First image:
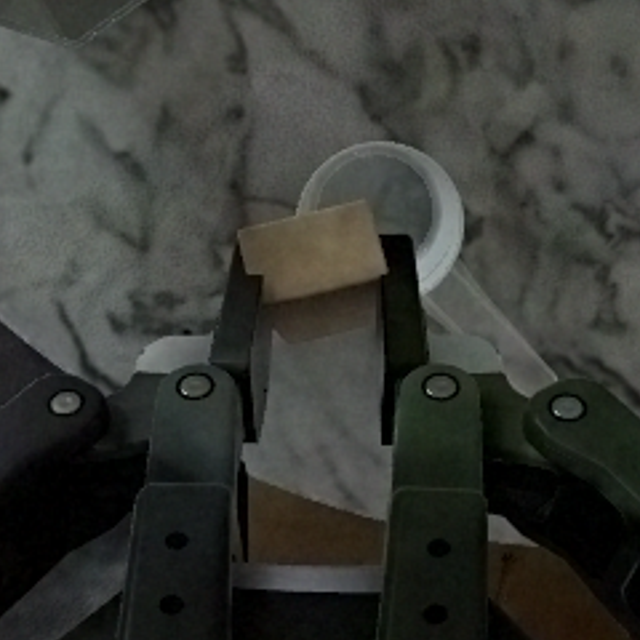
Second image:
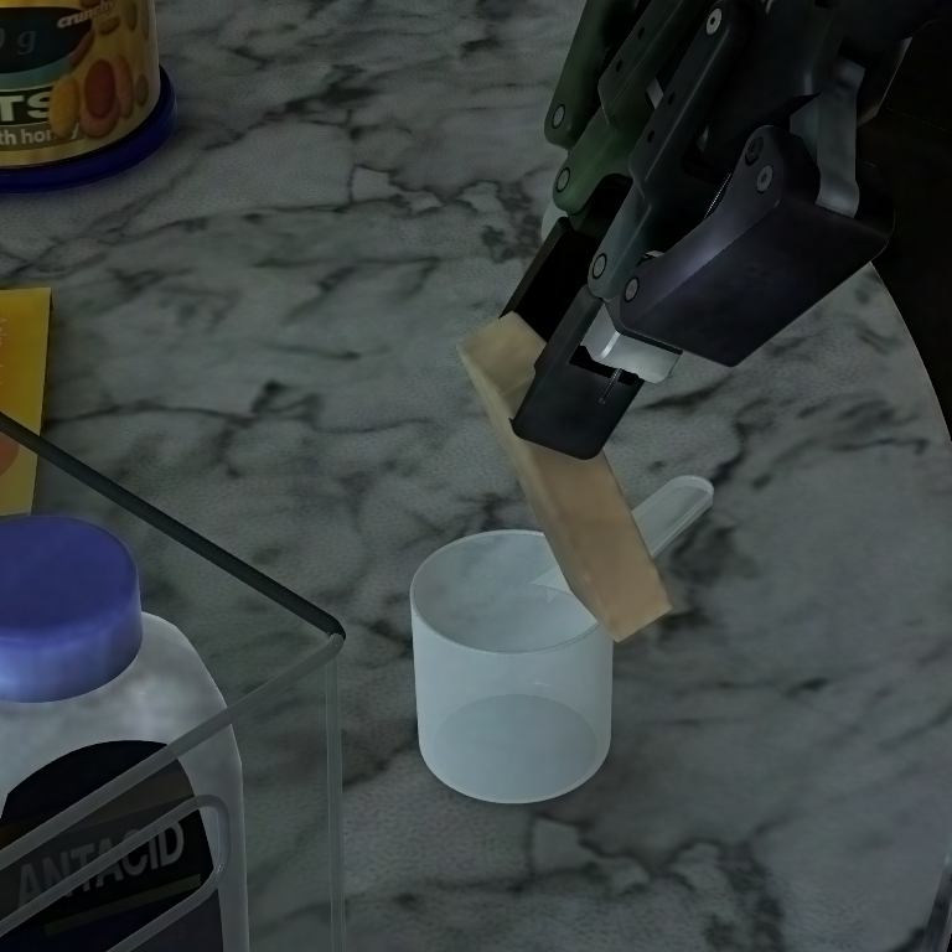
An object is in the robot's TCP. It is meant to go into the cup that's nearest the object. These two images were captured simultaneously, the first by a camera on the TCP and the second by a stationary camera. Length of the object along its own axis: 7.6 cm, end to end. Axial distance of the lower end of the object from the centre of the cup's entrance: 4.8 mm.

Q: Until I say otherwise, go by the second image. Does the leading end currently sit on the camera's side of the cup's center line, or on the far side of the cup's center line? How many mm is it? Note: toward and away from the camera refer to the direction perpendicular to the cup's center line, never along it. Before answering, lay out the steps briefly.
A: Leading end at (622,600), cup at (512,590)
Gap along the axis ≈ 4.8 mm
Pushed straight in, it lands at (622,616)
Its miss has a component of 27.0 px towards the camera
Scale that way ≈ 2.69 px/mm
Offset = 27.0 / 2.69 = 10.0 mm
So: Camera's side, 10.0 mm
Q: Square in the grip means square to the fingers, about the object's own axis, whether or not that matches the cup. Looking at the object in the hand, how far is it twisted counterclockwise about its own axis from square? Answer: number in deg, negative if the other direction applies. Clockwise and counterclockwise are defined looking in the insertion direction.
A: 14
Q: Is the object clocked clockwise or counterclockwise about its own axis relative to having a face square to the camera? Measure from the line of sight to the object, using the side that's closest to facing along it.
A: Counterclockwise
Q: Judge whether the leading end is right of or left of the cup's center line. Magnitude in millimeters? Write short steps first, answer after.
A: Leading end at (622,600), cup at (512,590)
Gap along the axis ≈ 4.8 mm
Pushed straight in, it lands at (622,616)
Its miss has a component of 109.8 px right
Scale that way ≈ 4.38 px/mm
Offset = 109.8 / 4.38 = 25.1 mm
So: Right, 25.1 mm
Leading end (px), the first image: (325,308)
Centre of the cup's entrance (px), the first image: (380,225)
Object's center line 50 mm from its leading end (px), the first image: (318,277)
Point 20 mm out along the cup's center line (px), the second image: (511,520)
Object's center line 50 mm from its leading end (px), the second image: (548,439)
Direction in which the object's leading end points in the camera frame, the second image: [0.35, 0.72, 0.60]
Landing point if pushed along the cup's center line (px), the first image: (326,305)
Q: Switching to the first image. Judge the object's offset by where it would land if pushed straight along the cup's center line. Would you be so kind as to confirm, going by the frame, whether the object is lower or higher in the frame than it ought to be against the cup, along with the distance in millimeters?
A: Lower, 22.5 mm
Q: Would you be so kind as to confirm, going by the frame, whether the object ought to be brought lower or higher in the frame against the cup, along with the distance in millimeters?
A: Higher, 22.5 mm
